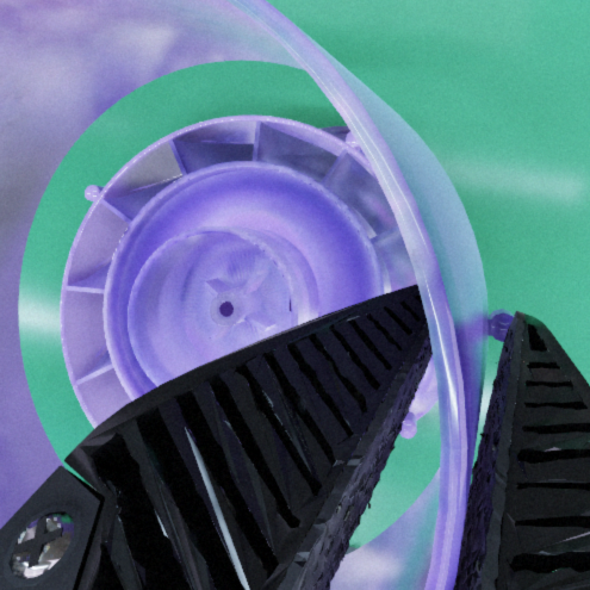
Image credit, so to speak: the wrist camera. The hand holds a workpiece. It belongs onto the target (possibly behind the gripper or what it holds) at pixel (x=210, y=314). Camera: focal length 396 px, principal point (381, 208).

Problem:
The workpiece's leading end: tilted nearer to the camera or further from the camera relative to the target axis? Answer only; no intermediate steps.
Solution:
Nearer
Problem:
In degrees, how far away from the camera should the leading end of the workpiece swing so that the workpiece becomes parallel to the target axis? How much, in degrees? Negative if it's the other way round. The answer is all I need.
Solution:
7
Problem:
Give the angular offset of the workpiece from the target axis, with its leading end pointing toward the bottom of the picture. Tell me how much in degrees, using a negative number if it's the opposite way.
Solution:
0
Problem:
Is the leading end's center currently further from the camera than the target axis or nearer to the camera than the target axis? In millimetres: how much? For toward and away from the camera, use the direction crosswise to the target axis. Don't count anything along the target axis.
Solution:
Nearer, 10.3 mm
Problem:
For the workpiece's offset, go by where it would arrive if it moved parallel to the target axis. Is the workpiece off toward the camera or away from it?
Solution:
toward
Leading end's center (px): (218, 309)
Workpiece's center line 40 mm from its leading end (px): (50, 369)
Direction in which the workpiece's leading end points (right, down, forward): [0.20, 0.04, 0.98]
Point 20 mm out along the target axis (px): (165, 330)
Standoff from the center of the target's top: 14.3 mm
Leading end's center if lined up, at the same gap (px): (180, 325)
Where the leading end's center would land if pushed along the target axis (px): (243, 301)
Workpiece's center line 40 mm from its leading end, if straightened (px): (80, 358)
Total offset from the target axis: 10.3 mm
